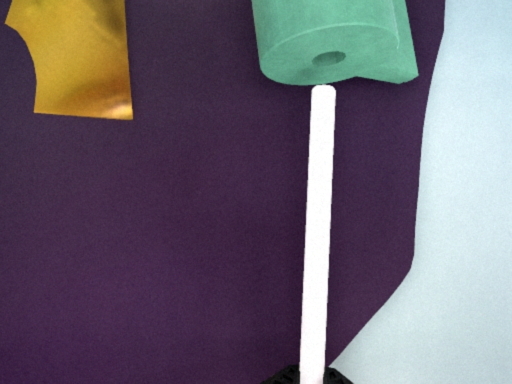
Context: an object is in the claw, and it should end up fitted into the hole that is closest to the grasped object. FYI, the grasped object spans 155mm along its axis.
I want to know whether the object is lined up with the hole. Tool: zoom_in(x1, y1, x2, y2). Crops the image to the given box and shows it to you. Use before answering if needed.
zoom_in(270, 30, 410, 170)
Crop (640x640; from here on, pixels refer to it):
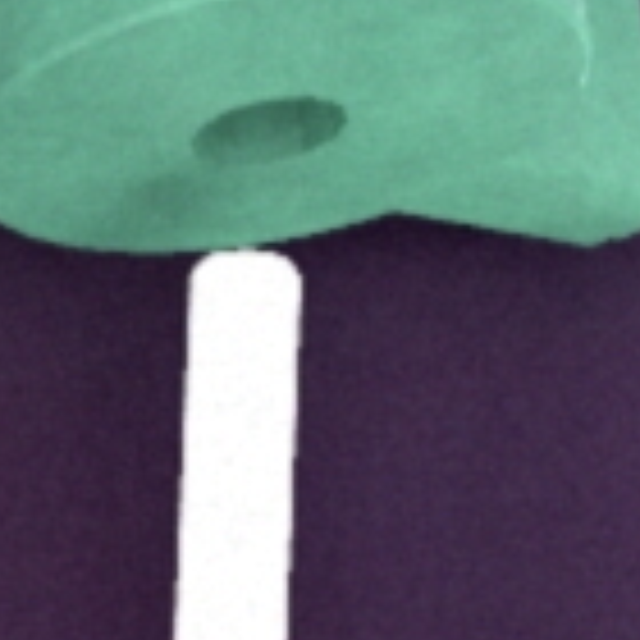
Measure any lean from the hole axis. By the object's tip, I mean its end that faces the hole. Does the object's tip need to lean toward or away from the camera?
It needs to lean away from the camera.
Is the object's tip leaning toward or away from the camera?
It's leaning toward the camera.
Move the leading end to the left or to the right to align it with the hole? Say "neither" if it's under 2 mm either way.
Right
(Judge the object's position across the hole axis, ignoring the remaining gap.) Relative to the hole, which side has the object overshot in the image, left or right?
Left
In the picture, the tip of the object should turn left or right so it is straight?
left
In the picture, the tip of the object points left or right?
right
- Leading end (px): [246, 262]
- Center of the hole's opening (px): [268, 132]
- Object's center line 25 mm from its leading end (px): [233, 575]
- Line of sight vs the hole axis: 67°
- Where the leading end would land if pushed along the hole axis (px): [228, 144]
